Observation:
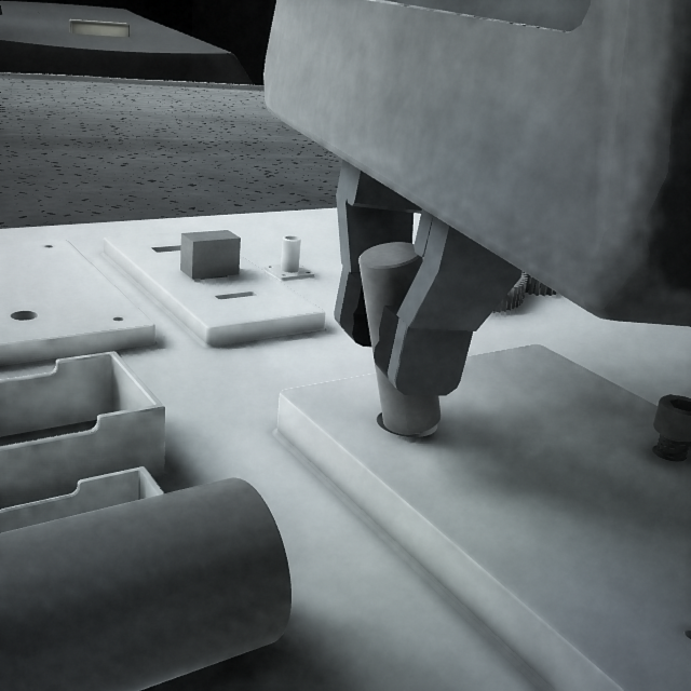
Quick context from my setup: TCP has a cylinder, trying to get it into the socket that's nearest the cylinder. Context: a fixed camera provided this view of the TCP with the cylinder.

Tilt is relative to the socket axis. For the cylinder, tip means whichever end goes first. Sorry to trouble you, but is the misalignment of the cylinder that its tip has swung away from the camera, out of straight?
Yes

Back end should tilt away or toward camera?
away

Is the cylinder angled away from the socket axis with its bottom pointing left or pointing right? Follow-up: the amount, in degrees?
13° right

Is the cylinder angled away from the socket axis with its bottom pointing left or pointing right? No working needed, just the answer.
right

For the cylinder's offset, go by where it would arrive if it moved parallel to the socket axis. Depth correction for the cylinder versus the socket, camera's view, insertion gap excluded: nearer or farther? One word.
farther

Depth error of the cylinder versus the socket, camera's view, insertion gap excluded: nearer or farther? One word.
nearer

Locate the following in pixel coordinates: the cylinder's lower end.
(412, 419)

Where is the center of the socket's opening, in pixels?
(406, 422)

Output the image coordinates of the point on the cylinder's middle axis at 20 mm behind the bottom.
(403, 355)

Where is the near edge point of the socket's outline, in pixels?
(405, 436)

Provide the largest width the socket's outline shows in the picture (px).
60

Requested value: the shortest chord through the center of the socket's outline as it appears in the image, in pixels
27

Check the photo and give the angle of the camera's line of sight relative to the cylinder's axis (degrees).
57

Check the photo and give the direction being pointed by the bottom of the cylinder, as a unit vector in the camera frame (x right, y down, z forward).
[0.15, 0.88, 0.46]

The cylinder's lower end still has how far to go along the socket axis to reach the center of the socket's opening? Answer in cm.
0.26 cm

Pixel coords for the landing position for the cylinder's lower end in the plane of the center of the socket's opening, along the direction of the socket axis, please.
(411, 427)
